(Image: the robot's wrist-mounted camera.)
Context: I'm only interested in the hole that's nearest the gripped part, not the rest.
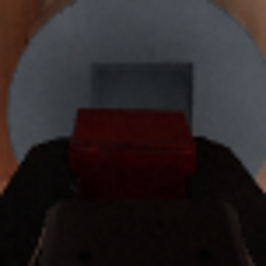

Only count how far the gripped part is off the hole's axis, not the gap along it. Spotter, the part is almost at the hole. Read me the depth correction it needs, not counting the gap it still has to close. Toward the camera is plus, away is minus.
+1.7 mm
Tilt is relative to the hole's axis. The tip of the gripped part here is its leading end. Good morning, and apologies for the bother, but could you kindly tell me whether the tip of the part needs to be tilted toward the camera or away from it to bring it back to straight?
Toward
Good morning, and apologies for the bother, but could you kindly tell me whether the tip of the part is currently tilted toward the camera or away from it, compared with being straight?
Away
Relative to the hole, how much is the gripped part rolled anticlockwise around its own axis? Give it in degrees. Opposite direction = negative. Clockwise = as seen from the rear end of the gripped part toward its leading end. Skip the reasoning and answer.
-2
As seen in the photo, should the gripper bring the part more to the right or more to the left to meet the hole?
It should bring it more to the right.
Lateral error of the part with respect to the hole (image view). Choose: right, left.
Left
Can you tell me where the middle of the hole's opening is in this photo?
[141, 115]
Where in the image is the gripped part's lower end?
[129, 164]
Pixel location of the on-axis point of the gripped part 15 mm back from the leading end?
[130, 185]
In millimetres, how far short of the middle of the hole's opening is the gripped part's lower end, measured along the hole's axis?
Hard to tell at this size: roughly 13 to 36 mm. A closer look would settle it.
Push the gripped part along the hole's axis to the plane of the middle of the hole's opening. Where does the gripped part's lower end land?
[127, 121]
